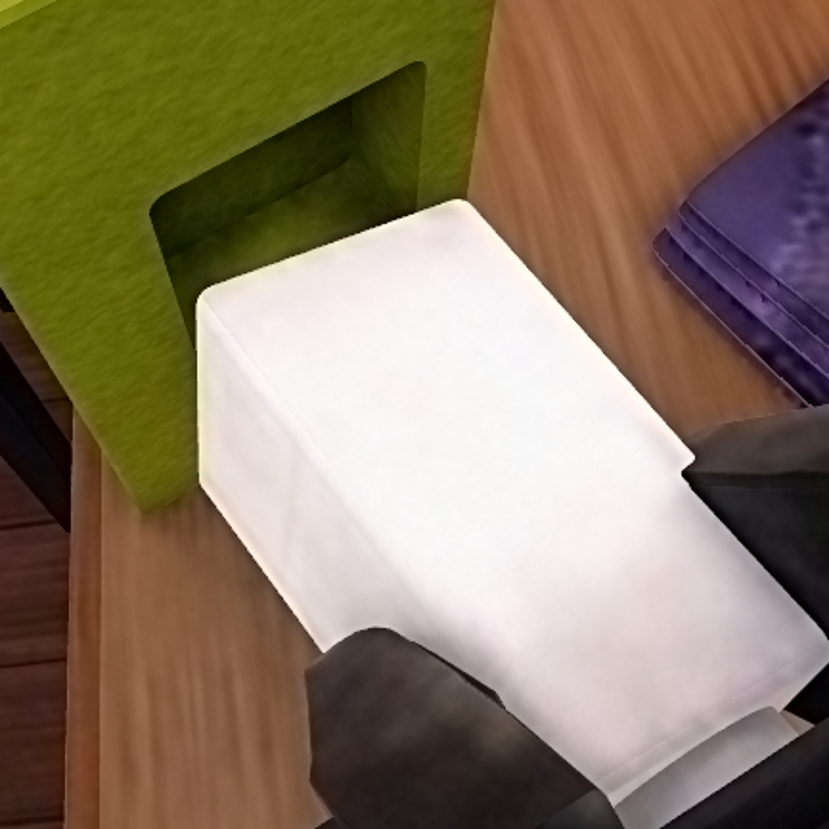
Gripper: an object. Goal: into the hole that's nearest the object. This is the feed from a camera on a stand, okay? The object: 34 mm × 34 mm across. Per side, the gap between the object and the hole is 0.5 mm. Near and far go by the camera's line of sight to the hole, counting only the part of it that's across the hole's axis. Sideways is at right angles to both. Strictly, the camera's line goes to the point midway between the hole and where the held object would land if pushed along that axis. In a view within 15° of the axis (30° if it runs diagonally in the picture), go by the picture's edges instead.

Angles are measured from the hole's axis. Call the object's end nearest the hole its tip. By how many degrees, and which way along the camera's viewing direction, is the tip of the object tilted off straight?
9° away from the camera

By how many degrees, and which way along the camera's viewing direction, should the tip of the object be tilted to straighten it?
9° toward the camera

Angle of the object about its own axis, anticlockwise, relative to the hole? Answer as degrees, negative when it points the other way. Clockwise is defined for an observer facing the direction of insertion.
-14

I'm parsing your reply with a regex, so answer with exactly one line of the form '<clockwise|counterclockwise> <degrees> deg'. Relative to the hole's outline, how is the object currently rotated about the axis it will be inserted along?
clockwise 14 deg

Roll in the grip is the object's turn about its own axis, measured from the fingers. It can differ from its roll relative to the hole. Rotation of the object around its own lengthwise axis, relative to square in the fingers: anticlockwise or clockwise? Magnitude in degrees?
clockwise, 14°

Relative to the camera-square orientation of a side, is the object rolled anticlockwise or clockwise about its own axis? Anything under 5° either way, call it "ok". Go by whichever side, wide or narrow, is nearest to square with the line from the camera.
clockwise

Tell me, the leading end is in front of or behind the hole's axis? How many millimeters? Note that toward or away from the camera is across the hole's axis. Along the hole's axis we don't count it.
behind, 2 mm

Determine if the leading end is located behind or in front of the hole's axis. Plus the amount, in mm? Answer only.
behind, 2 mm

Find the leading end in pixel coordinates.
(321, 343)

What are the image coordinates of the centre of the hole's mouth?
(299, 220)

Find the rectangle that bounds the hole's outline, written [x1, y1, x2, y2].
[145, 53, 427, 355]

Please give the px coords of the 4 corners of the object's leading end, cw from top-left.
(189, 285), (464, 187), (418, 386), (193, 481)

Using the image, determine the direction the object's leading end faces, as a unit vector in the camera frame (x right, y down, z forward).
[-0.45, -0.64, 0.62]

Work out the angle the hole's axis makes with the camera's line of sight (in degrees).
59°

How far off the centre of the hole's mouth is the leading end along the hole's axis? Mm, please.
14 mm

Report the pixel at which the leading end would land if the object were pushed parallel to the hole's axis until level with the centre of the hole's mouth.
(261, 259)

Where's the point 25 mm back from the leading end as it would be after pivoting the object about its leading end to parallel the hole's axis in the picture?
(447, 520)
